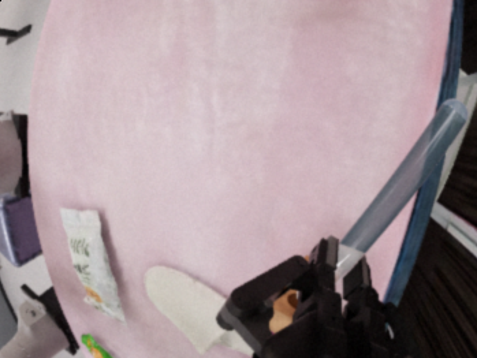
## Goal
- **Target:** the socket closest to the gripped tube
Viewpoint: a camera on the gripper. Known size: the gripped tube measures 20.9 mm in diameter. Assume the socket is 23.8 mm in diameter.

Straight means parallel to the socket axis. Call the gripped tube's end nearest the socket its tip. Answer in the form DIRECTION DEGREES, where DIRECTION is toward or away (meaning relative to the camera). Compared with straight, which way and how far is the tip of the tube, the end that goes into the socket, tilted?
away 4
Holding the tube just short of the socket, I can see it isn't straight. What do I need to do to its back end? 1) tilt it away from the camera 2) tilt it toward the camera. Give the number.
1
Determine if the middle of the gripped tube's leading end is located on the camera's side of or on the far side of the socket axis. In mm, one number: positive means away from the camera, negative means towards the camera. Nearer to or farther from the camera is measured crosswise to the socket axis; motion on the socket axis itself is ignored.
3
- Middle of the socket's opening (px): (300, 301)
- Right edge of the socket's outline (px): (313, 306)
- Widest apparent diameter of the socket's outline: 28 px
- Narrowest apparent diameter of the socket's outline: 17 px
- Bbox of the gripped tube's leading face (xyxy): [296, 289, 316, 308]
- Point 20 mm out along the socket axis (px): (307, 284)
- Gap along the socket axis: 4 mm
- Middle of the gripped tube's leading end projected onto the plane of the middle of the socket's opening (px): (305, 301)
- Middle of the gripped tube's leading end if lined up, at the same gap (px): (301, 298)
